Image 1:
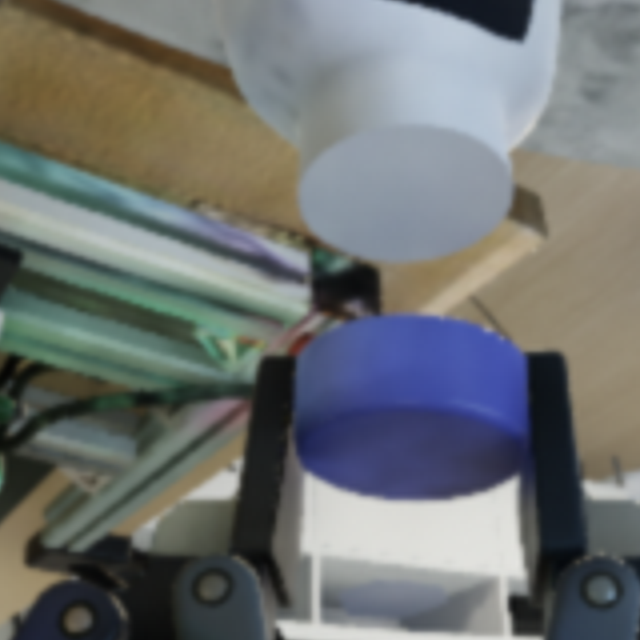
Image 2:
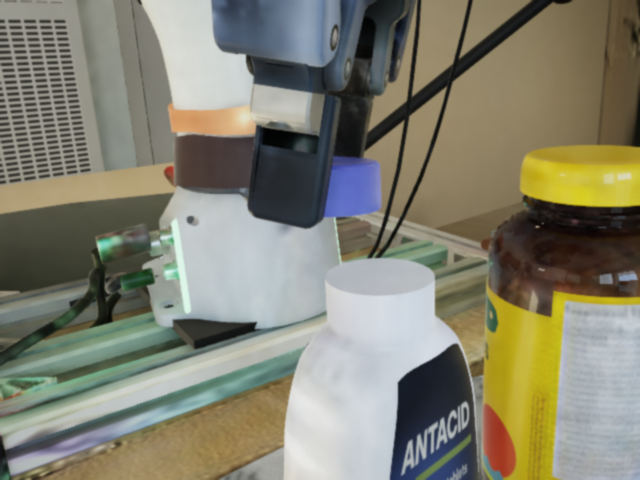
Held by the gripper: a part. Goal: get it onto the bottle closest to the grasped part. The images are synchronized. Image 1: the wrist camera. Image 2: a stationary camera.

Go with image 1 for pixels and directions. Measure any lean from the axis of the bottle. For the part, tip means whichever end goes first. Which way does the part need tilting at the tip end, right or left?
Left
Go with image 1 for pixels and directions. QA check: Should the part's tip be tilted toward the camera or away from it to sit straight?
The tip should be tilted 1.9° toward the camera.
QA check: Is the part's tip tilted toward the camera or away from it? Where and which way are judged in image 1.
The tip is tilted 1.9° away from the camera.
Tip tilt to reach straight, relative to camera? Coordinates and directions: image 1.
1.9° toward the camera.
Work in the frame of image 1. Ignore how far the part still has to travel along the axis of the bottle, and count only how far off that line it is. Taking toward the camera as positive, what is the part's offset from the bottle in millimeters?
-19 mm
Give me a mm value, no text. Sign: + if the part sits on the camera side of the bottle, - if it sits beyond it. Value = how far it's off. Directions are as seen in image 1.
-19
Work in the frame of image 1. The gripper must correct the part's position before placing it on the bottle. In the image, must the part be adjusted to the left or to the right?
To the right
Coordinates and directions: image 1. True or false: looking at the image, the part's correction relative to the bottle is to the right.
True
